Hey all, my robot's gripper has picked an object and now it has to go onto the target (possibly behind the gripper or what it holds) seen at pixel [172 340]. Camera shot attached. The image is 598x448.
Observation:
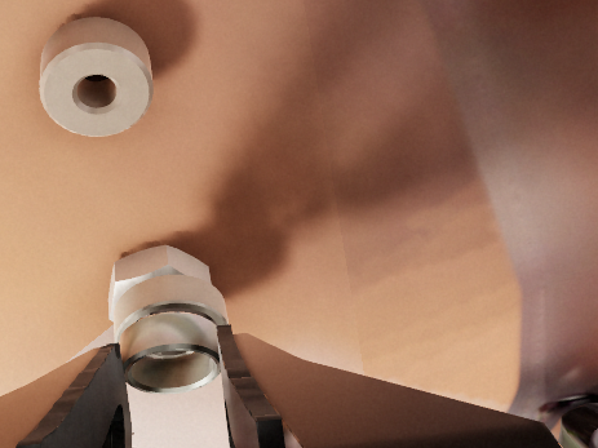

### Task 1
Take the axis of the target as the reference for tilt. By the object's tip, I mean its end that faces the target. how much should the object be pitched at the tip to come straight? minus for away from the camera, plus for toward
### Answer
-9.5°
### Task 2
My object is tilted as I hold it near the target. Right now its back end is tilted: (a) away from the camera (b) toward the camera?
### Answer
a
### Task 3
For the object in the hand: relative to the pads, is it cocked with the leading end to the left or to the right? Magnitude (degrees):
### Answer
0.4° left
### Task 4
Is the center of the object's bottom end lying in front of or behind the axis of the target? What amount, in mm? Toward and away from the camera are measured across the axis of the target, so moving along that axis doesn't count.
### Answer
8.3 mm in front
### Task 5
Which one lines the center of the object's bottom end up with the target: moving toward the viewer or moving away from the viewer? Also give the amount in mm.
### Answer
8.3 mm away
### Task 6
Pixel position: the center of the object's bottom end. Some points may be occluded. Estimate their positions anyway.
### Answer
(169, 336)
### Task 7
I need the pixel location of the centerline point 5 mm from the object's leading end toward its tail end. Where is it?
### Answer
(171, 362)
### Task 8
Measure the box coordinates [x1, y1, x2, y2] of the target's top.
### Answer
[115, 302, 230, 376]
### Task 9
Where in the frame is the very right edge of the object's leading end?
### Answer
(219, 331)
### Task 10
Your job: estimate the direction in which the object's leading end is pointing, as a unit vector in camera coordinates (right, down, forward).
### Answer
[-0.09, -0.79, 0.61]
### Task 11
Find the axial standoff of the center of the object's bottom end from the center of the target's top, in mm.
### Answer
5.7
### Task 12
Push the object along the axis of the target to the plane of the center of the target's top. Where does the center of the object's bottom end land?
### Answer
(167, 311)
